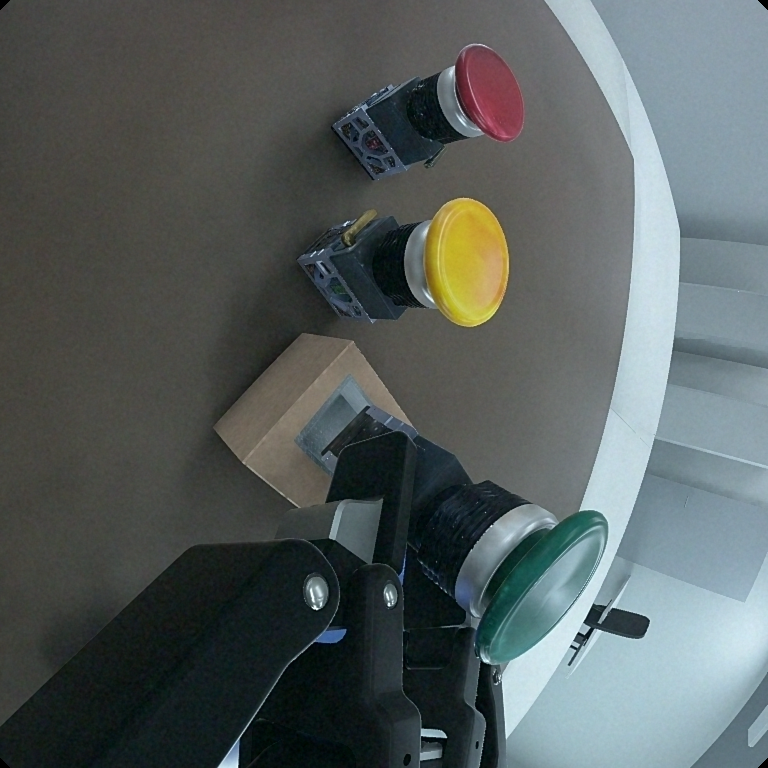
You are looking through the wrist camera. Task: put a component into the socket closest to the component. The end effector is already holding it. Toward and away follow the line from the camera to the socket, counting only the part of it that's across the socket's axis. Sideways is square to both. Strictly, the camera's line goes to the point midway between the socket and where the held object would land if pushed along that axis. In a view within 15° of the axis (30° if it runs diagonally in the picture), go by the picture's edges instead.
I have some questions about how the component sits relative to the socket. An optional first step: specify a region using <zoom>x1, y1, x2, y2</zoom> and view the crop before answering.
<zoom>210, 260, 660, 710</zoom>
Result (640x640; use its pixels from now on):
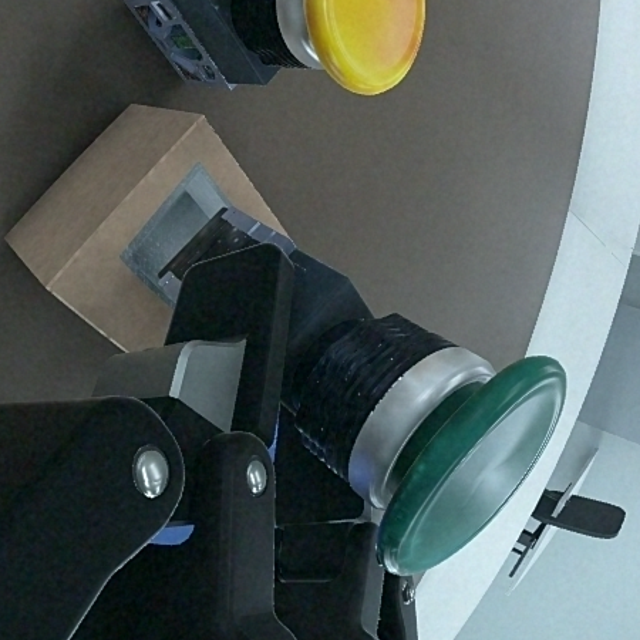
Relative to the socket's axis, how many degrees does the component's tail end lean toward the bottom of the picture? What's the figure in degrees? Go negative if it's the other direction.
7
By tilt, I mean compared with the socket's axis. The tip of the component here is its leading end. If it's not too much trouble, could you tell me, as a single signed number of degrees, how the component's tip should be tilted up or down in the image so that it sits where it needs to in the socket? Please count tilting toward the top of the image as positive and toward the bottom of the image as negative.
-7°
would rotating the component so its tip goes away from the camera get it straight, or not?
no
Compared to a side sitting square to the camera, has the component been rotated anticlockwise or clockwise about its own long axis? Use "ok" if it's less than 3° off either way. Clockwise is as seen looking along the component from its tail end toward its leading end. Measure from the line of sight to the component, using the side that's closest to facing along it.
clockwise
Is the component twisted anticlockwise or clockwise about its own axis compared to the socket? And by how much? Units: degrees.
clockwise, 1°
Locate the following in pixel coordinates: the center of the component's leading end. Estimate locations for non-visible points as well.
x=229, y=284
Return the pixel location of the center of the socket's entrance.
x=205, y=260
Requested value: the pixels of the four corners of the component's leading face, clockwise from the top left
x=152, y=272, x=223, y=204, x=294, y=292, x=235, y=352
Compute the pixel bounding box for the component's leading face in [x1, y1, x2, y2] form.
[152, 204, 294, 352]
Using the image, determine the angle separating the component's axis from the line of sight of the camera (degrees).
38°
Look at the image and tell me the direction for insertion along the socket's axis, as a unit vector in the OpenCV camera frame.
[-0.63, -0.18, 0.75]
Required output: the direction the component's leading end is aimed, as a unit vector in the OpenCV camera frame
[-0.50, -0.23, 0.83]
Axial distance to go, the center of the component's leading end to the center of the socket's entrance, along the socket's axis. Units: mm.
12.0 mm
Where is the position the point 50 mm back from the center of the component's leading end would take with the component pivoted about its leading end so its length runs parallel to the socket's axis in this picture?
x=399, y=371
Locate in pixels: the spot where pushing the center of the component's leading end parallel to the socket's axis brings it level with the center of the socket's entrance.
x=201, y=268
